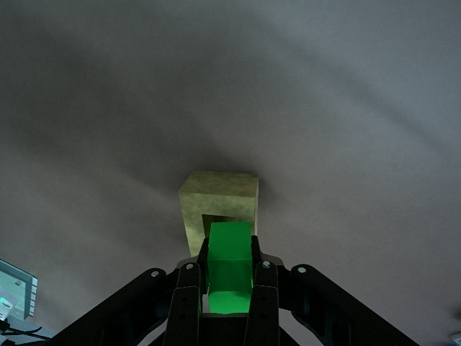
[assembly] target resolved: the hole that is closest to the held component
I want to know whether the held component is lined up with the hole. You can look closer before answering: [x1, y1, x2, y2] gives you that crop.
[150, 170, 300, 320]
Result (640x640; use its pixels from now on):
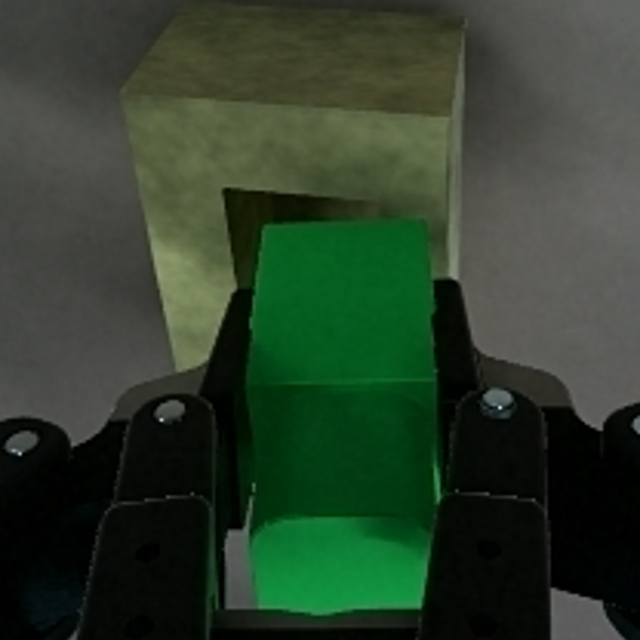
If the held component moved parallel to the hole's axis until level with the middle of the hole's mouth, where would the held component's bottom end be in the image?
[357, 315]
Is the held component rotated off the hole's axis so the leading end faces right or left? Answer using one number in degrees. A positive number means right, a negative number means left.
-10
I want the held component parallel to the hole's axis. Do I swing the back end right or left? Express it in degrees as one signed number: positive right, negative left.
-10
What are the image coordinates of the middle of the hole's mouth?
[309, 308]
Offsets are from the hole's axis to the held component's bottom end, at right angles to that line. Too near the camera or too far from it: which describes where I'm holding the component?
Too near the camera.
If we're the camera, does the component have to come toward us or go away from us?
away from us
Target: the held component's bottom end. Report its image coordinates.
[352, 335]
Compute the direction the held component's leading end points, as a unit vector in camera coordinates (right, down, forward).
[0.01, -0.47, 0.88]
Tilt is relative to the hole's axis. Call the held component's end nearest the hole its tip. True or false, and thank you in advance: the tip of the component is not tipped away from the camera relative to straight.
False
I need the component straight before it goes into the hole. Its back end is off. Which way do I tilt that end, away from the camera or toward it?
Away from the camera.
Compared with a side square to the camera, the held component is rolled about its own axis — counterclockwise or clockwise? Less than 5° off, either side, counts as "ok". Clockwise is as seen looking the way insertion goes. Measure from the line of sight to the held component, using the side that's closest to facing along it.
ok
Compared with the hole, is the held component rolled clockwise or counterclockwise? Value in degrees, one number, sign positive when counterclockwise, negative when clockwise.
+1
